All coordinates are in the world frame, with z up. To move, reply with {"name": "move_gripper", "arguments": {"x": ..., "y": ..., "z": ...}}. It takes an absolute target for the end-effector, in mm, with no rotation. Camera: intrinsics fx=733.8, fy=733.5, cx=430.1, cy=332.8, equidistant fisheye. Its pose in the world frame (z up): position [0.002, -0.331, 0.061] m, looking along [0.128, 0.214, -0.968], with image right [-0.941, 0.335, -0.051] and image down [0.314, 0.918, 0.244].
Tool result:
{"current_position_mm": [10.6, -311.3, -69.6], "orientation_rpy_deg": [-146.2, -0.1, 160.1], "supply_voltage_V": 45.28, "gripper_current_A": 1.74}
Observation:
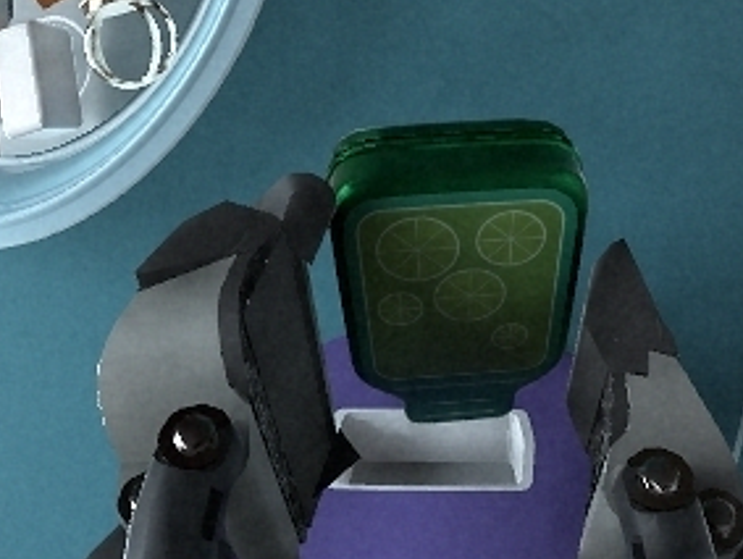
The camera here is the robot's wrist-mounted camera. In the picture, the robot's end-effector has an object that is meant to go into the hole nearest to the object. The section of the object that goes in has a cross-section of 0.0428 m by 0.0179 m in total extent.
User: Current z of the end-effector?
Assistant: -69.6 mm

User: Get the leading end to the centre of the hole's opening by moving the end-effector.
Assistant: {"name": "move_gripper", "arguments": {"x": 22.9, "y": -296.3, "z": -81.9}}
